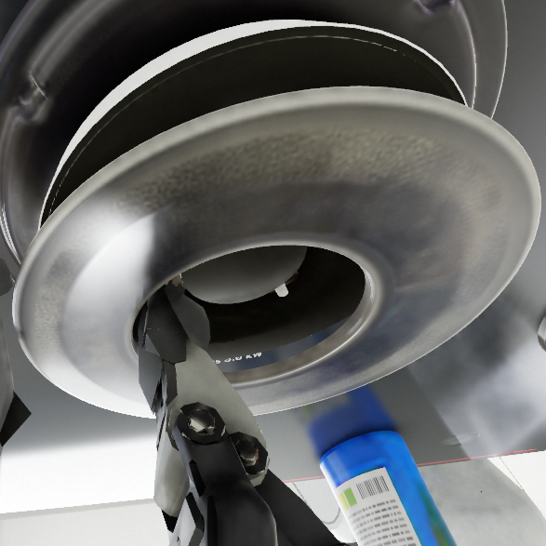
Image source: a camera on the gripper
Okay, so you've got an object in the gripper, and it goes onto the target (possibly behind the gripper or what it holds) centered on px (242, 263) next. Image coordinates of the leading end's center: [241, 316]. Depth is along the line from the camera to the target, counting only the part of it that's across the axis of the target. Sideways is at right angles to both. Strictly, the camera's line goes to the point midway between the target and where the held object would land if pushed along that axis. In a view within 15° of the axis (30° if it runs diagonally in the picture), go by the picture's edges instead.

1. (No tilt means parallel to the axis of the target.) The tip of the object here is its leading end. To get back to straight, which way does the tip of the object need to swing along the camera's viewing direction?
Away from the camera
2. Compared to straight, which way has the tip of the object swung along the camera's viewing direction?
Toward the camera
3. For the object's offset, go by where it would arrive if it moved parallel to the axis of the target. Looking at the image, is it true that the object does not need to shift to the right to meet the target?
No
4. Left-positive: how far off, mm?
6.4 mm
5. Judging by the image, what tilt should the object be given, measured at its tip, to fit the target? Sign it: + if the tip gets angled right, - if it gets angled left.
-2°
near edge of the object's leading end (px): [156, 133]
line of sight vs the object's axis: 56°
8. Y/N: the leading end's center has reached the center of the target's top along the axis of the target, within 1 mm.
no
